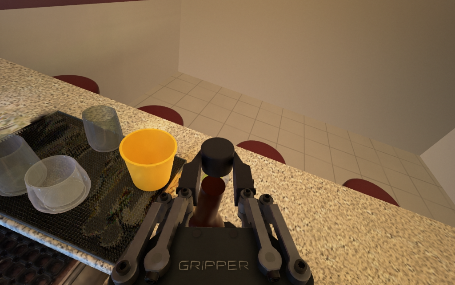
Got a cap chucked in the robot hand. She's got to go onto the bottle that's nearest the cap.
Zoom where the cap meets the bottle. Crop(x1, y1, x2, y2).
crop(150, 130, 250, 230)
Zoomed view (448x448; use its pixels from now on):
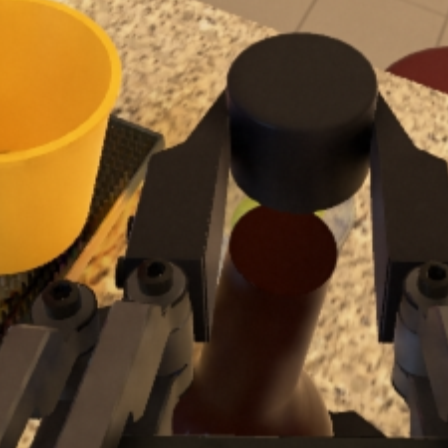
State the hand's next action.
Tilt the cap's back end 10 degrees right, pivoting on its bottom. Shift the cap 2.1 mm right and 4.3 mm to the far side. Then slide it straight on.
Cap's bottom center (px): [299, 159]
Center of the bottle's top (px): [284, 245]
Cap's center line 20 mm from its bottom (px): [302, 90]
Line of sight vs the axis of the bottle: 36 degrees
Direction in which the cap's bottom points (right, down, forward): [-0.06, 0.78, 0.62]
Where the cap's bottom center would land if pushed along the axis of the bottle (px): [272, 256]
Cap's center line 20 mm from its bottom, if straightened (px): [317, 95]
